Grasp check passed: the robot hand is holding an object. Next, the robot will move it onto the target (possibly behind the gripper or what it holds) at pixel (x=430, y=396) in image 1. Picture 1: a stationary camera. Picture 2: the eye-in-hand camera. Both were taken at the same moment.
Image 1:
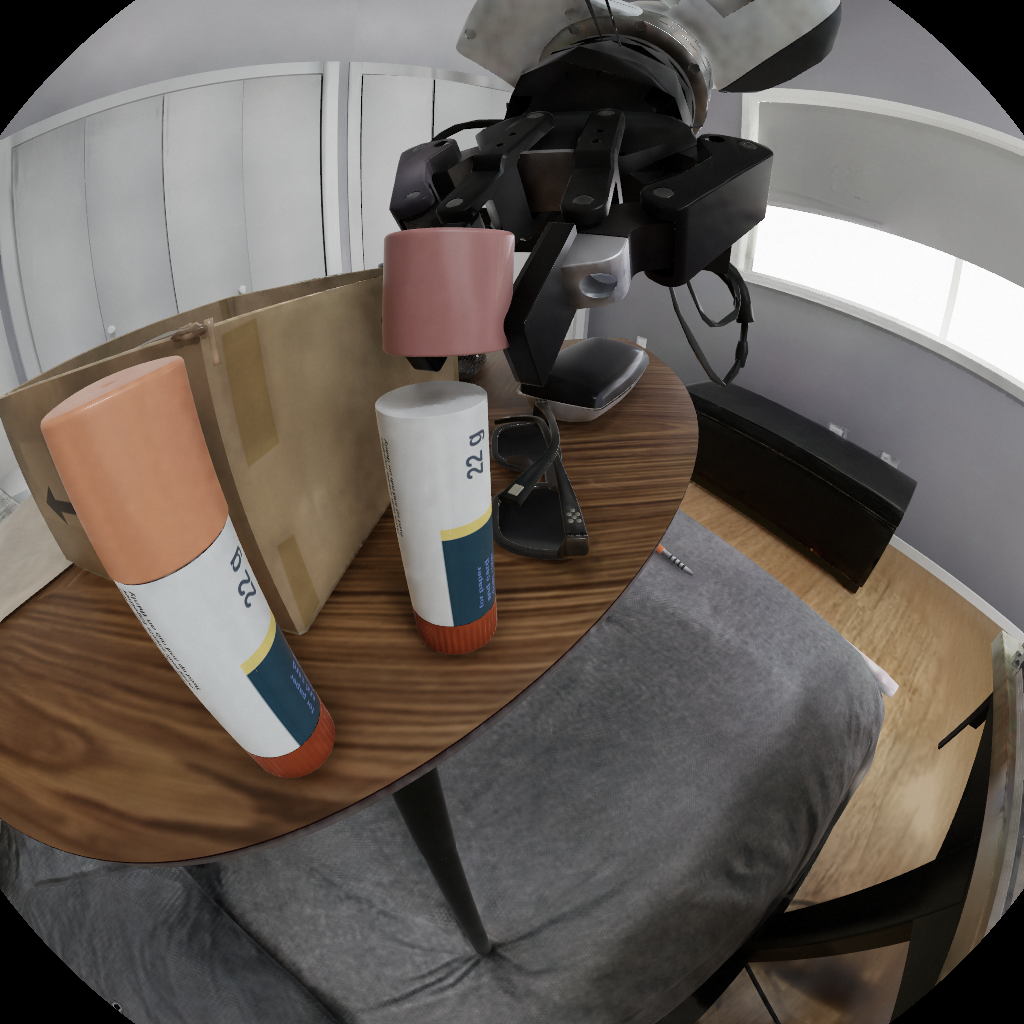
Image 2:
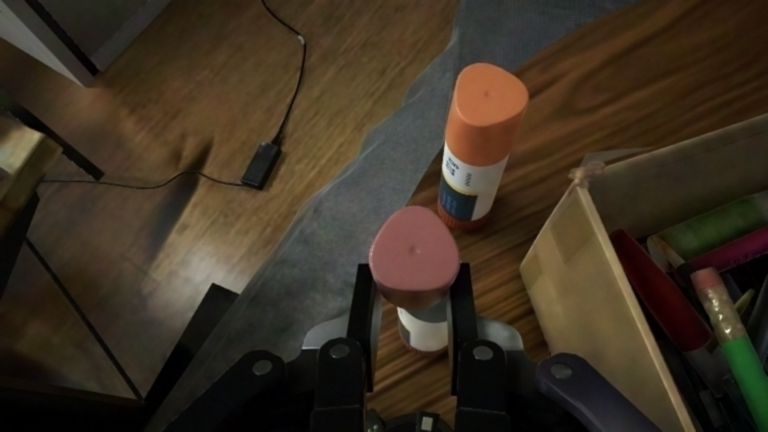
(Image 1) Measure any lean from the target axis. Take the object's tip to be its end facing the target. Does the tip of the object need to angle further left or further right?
Further right
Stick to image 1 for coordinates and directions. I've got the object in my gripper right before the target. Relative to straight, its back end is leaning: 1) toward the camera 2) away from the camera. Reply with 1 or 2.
2
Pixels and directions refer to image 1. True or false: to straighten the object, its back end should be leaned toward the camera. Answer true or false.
true
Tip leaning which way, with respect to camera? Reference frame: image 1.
Toward the camera.
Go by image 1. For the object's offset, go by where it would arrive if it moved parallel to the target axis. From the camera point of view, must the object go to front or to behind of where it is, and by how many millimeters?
To behind, 5.7 mm
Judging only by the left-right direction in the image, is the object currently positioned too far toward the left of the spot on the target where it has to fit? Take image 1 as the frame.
No
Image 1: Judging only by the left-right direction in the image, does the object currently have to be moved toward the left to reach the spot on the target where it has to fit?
Yes
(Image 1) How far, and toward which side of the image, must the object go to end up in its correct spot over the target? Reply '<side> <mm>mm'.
left 4.6mm
